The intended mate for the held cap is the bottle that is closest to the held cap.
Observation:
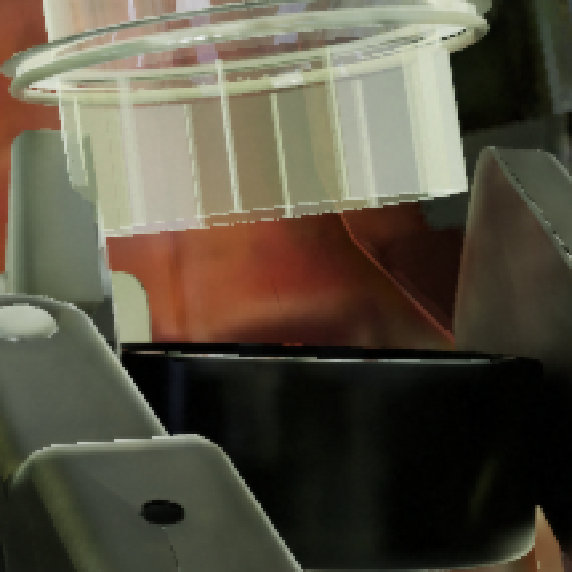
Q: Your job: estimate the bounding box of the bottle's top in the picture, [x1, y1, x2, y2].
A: [73, 190, 463, 237]

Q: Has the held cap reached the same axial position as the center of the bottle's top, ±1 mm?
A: No

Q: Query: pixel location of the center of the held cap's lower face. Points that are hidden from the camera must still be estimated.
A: [301, 349]

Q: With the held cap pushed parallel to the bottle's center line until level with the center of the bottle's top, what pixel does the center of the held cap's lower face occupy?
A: [283, 212]

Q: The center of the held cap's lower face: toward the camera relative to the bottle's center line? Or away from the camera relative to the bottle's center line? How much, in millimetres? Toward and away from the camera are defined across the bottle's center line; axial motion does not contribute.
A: Unclear from this view: probably between 4.0 mm toward and 26.0 mm away. A closer look or another angle would help.

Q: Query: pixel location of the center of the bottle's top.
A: [265, 215]

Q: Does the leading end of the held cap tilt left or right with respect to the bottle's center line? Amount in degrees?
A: 8.3 degrees right

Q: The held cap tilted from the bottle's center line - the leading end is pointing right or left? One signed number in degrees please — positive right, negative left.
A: 8.3

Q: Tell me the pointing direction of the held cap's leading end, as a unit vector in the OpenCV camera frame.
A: [0.03, -0.99, 0.12]

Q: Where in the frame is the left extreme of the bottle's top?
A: [71, 238]

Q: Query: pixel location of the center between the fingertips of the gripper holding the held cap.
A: [269, 224]

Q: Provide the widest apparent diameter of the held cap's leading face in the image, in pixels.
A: 472

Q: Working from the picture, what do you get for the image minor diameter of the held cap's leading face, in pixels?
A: 18
